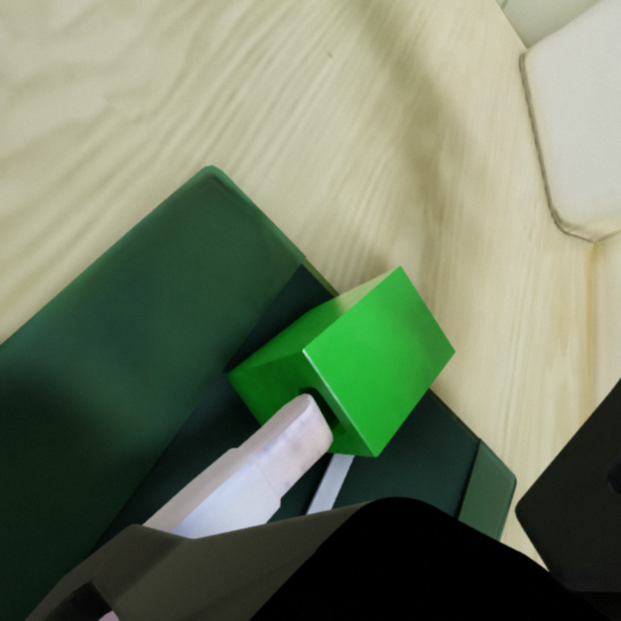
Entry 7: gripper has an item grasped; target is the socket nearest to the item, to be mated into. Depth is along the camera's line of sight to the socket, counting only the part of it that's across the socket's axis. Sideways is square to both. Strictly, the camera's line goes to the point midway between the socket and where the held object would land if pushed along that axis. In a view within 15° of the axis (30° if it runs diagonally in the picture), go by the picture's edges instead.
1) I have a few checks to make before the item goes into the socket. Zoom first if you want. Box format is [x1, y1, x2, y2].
[110, 290, 400, 580]
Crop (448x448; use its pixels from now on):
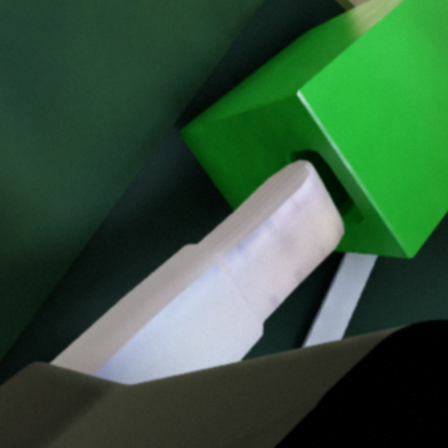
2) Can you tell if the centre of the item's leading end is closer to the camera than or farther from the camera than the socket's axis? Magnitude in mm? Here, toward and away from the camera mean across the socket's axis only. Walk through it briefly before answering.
Leading end at x=321, y=192, socket at x=323, y=187
Gap along the axis ≈ 1.9 mm
Pushed straight in, it lands at x=328, y=184
Its miss has a component of 5.9 px closer to the camera
Scale that way ≈ 2.68 px/mm
Offset = 5.9 / 2.68 = 2.2 mm
Answer: closer, 2.2 mm
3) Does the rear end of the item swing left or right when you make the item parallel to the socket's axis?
right
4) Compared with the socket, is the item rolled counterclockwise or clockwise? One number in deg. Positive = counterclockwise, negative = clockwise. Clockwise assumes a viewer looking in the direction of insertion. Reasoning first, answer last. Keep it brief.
Across its leading end, its midline runs from x=303, y=159 to x=338, y=224
Matched to the socket, that would run from x=299, y=159 to x=342, y=224
So it's rolled about 10° clockwise
Answer: -10
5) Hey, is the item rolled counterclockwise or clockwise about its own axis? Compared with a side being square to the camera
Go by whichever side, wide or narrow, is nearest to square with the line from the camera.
clockwise
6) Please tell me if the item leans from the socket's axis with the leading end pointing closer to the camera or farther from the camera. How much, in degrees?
closer, 1°
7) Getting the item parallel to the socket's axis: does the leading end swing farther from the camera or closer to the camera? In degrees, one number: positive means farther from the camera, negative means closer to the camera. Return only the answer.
1
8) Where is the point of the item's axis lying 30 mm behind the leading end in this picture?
x=173, y=336
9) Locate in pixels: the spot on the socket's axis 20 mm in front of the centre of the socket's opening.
x=238, y=276
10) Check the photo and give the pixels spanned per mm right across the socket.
6.1
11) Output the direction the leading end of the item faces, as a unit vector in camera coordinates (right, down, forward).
[0.68, -0.49, 0.55]
